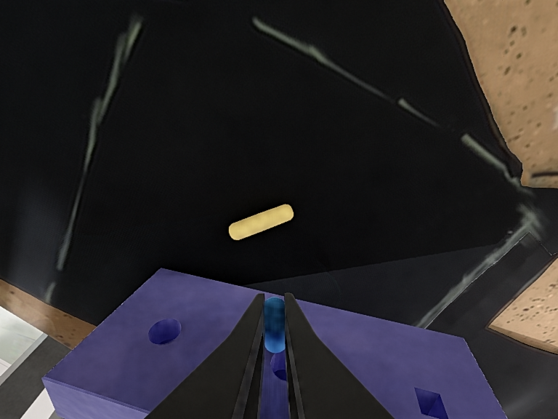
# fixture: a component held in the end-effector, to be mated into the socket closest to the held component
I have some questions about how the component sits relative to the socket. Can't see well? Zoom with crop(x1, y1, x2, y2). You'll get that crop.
crop(220, 280, 340, 400)
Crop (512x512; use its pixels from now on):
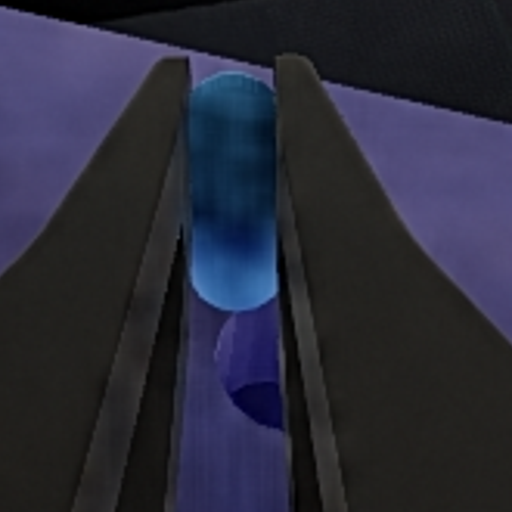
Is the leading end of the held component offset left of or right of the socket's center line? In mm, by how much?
left, 6.3 mm
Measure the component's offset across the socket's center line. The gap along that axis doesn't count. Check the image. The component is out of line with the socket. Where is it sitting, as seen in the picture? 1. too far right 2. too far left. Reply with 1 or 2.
2
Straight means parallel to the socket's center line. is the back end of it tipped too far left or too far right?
left
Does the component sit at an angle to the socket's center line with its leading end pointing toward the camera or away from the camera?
away
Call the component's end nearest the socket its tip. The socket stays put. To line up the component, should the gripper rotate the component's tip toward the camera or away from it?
Rotate the tip 2° toward the camera.
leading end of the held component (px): (238, 278)
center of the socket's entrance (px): (286, 359)
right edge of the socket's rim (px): (357, 374)
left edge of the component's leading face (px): (193, 272)
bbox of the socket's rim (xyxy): [215, 294, 357, 432]
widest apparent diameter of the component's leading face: 92 px
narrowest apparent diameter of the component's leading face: 82 px
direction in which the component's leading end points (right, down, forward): [0.03, 0.91, 0.42]
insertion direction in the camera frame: [-0.10, 0.91, 0.40]
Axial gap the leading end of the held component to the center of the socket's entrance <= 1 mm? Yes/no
no
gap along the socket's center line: 10.8 mm
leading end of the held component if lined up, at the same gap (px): (298, 290)
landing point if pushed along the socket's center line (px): (229, 347)
